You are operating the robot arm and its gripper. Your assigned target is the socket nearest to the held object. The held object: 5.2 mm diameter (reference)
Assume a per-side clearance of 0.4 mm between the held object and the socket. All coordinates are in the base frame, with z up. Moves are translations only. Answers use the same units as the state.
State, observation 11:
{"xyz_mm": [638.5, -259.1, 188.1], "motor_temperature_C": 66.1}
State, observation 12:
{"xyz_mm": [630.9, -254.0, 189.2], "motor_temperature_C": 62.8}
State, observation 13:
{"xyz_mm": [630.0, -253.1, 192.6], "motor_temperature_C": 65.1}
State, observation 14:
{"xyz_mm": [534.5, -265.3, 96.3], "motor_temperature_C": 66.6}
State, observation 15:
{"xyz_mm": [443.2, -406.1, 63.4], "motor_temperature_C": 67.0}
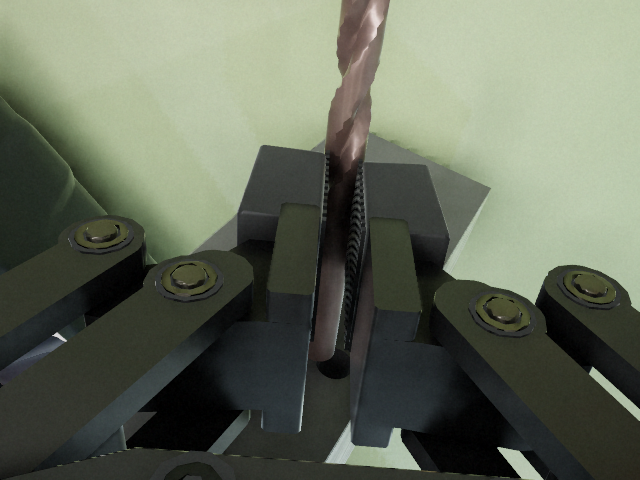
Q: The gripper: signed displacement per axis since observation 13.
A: [-186.8, -153.0, -129.2]
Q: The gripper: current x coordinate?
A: 443.2
